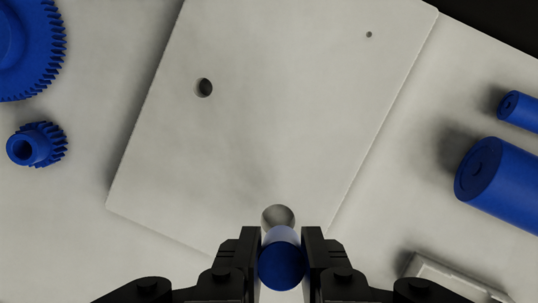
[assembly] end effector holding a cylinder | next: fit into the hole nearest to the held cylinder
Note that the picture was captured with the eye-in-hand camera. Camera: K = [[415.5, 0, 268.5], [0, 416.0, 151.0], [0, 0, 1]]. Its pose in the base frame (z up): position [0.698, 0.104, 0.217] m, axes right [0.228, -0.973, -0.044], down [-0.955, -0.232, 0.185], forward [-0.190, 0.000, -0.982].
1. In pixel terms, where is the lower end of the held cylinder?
(281, 243)
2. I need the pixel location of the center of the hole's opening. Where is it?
(277, 220)
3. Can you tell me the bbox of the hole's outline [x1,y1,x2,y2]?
[260, 204, 295, 237]
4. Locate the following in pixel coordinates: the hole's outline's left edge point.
(260, 219)
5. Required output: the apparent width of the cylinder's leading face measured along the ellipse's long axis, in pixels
37 px
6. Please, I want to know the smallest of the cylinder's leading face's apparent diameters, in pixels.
36 px
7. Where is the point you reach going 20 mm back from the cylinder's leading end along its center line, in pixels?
(281, 251)
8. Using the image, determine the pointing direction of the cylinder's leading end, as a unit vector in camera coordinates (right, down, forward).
[0.03, 0.07, 1.00]
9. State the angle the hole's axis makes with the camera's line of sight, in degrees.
20.1°
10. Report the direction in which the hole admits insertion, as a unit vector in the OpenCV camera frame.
[0.04, -0.18, 0.98]
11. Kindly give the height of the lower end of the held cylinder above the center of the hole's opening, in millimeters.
19.4 mm
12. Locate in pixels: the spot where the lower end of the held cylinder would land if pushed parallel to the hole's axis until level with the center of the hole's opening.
(282, 227)
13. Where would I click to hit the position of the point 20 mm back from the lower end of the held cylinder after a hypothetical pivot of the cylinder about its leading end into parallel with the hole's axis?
(280, 263)
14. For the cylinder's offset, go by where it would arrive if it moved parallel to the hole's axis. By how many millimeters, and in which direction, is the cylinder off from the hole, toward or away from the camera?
3.3 mm away from the camera
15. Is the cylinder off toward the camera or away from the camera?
away from the camera
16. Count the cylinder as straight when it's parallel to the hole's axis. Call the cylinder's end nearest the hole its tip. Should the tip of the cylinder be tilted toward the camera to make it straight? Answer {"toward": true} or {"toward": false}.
{"toward": true}
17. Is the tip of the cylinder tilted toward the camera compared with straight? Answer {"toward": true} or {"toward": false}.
{"toward": false}
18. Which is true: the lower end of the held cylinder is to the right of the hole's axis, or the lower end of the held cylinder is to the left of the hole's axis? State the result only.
right
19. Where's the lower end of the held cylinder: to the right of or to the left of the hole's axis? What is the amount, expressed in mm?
right, 2.4 mm
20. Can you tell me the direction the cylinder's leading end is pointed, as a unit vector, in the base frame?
[-0.25, -0.05, -0.97]
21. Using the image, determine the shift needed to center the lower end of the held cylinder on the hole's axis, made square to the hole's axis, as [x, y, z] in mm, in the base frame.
[2.8, 2.9, 0.0]
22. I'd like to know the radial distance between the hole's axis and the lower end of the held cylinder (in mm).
4.1 mm
